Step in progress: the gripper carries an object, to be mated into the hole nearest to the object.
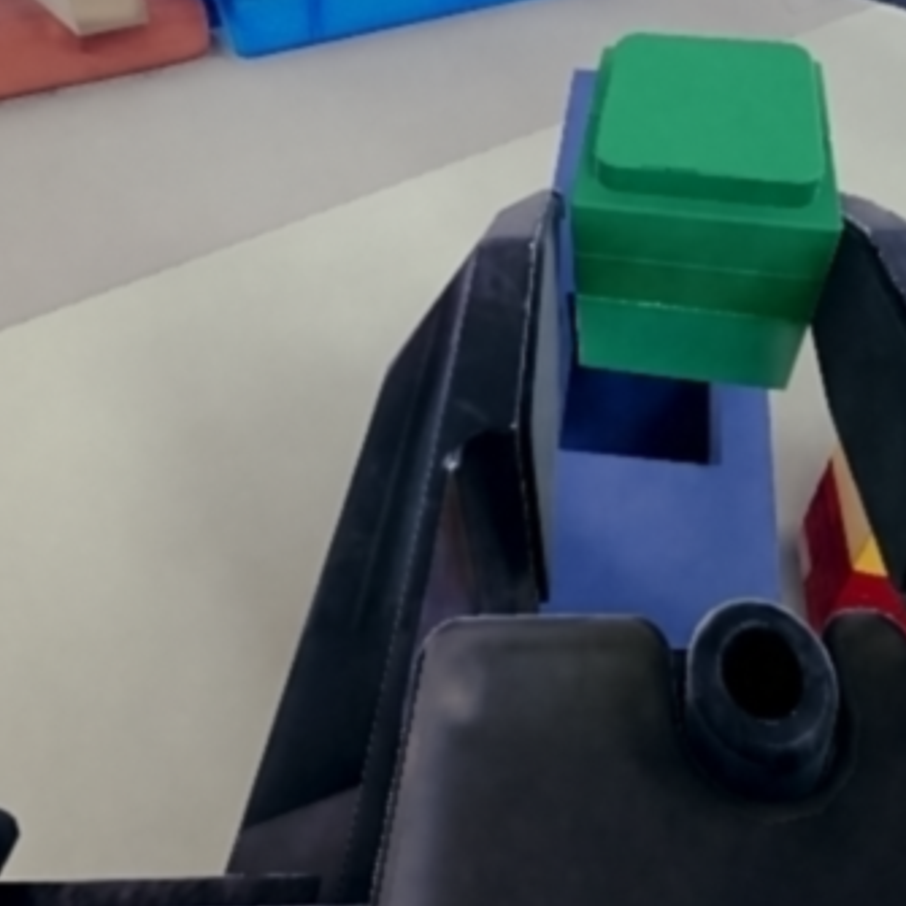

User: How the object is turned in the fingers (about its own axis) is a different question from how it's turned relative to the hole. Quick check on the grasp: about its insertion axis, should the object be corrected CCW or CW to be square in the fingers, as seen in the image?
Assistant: CCW

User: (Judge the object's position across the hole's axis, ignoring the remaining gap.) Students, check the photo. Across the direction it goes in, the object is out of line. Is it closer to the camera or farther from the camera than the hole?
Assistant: Farther

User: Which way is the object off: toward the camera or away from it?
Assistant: Away from the camera, 1 mm.

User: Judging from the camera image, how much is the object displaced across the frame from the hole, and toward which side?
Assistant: 8 mm toward the right

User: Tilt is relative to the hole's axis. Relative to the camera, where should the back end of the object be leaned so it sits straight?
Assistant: Toward the camera

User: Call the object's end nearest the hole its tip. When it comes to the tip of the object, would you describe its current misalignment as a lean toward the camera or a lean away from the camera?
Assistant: Toward

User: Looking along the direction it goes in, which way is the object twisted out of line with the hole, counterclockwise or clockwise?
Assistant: It's twisted 2° clockwise out of line.

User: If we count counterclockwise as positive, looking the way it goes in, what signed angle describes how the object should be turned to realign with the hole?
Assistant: 2°
